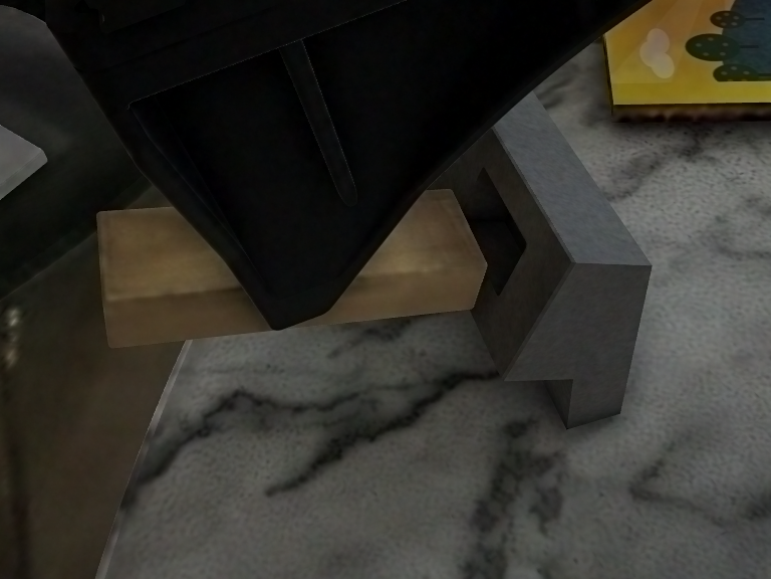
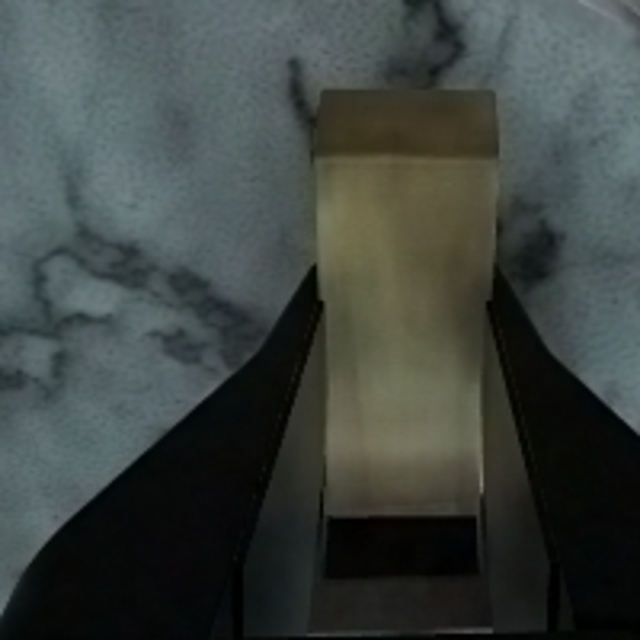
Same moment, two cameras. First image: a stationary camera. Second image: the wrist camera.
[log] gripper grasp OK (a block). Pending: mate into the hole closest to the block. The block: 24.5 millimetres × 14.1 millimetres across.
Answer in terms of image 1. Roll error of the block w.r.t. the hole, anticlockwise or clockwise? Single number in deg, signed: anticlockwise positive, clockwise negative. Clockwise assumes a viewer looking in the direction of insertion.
-1

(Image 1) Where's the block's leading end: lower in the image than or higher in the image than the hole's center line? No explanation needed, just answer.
Lower

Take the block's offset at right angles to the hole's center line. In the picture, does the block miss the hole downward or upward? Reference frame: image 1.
It misses downward in the picture.

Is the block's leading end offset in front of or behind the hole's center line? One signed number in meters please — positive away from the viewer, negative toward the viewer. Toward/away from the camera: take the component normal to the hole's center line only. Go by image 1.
0.0042

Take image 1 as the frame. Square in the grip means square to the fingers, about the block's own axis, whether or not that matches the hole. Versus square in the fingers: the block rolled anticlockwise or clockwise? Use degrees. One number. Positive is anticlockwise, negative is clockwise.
-1

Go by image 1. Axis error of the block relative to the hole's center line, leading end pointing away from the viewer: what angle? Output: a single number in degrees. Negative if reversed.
-7

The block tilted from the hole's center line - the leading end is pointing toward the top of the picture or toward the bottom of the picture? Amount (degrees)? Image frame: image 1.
Up, 7°

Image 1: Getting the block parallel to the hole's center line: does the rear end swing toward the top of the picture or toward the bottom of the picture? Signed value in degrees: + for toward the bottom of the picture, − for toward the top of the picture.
-7
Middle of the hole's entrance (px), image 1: (490, 230)
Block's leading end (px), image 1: (463, 247)
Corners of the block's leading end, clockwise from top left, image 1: (452, 187), (489, 264), (474, 310), (440, 232)
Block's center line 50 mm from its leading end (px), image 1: (234, 267)
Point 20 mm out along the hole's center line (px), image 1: (407, 226)
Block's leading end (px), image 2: (405, 479)
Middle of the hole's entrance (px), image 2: (401, 527)
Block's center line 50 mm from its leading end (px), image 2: (406, 258)
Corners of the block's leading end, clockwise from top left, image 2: (333, 442), (478, 441), (480, 518), (326, 519)
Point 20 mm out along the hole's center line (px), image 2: (401, 467)
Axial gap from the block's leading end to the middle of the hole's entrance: 0.0042 m
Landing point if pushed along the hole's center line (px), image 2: (405, 491)
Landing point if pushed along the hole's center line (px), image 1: (479, 248)
